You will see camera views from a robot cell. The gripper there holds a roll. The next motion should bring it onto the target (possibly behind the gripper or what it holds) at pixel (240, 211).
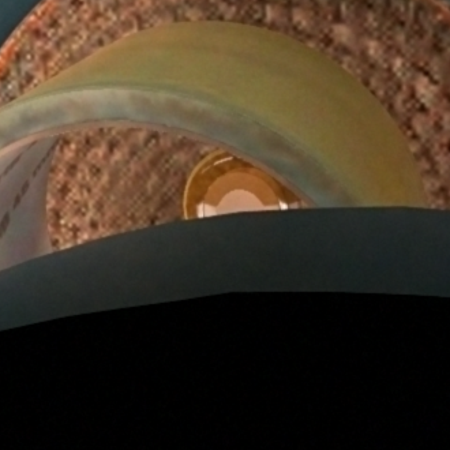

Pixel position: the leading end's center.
(218, 230)
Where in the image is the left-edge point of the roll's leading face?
(21, 224)
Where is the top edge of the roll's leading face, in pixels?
(206, 20)
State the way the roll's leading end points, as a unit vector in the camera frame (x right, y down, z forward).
[0.15, -0.37, 0.92]
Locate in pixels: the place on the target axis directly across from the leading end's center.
(219, 230)
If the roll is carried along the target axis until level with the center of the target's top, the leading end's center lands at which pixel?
(240, 211)
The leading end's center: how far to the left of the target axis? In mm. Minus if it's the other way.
0
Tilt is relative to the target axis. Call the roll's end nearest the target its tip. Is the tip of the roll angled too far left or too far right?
Too far left
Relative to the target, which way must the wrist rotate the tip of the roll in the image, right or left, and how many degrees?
Right, 3.4 degrees
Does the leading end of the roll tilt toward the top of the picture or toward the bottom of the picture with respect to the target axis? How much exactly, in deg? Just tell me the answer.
up, 8.1°
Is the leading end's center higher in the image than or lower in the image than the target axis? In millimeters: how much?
0 mm
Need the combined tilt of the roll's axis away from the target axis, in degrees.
8.8°
